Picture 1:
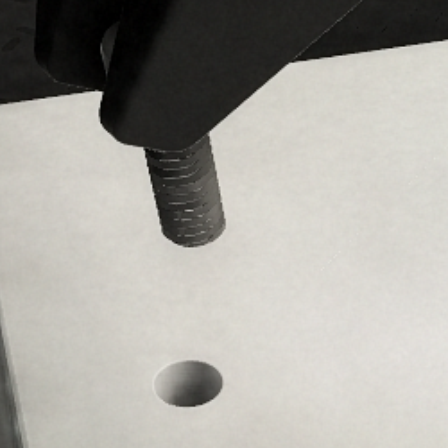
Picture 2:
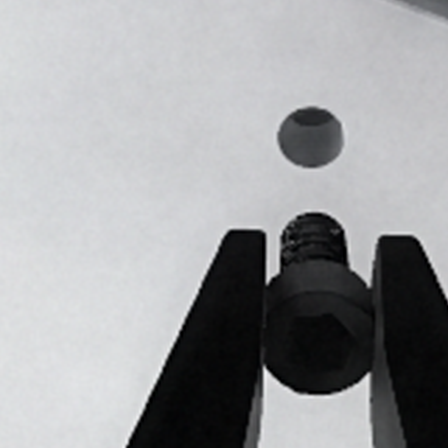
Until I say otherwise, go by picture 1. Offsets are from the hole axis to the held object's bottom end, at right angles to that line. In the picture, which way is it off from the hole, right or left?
right

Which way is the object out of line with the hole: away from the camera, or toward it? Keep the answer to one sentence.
It is out of line away from the camera.

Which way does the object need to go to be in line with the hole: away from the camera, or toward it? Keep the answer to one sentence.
It needs to go toward the camera.

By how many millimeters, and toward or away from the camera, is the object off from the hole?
1.2 mm away from the camera.

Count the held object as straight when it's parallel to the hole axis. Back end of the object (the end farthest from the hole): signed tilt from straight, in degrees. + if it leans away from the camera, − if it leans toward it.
-3°

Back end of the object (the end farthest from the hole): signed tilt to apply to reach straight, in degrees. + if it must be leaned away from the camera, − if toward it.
3°

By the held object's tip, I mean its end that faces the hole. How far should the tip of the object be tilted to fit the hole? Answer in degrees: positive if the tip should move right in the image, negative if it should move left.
-7°
